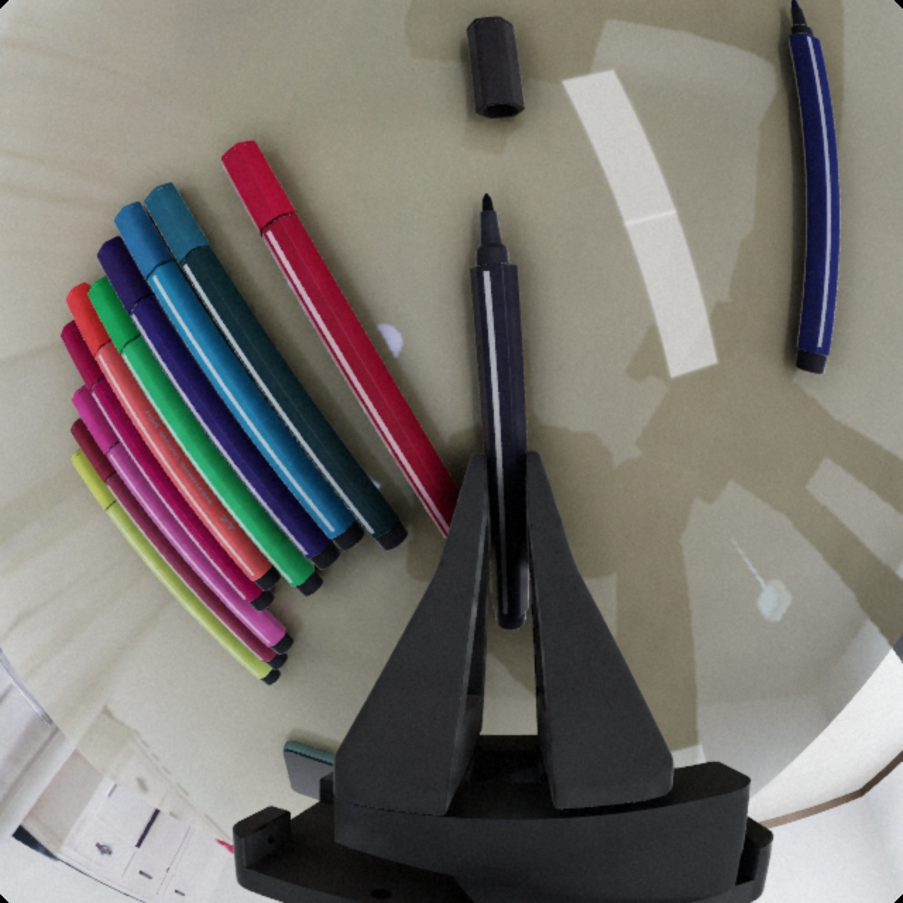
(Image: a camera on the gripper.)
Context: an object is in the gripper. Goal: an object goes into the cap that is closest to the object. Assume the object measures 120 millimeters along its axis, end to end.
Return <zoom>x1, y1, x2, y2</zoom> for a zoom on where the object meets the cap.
<zoom>340, 50, 600, 310</zoom>
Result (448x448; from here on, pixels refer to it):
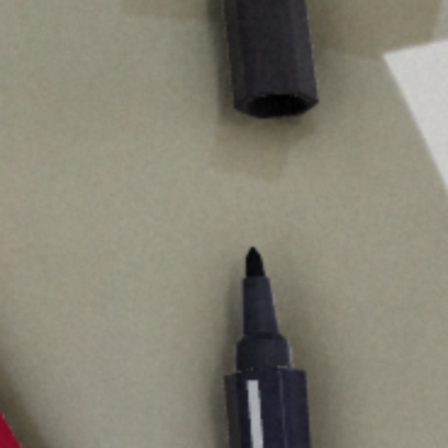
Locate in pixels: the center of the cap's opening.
[276, 105]
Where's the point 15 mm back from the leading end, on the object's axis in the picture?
[262, 352]
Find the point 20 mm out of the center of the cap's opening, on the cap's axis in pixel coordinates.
[289, 236]
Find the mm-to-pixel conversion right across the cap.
7.4
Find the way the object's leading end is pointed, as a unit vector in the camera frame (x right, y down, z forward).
[-0.09, -0.93, -0.34]
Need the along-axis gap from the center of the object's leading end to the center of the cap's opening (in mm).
21.3
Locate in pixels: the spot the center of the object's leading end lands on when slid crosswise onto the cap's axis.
[290, 245]
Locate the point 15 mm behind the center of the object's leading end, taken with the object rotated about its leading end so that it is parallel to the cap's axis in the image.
[261, 353]
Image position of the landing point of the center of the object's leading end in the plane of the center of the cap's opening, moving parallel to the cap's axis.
[238, 107]
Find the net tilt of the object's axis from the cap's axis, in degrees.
2
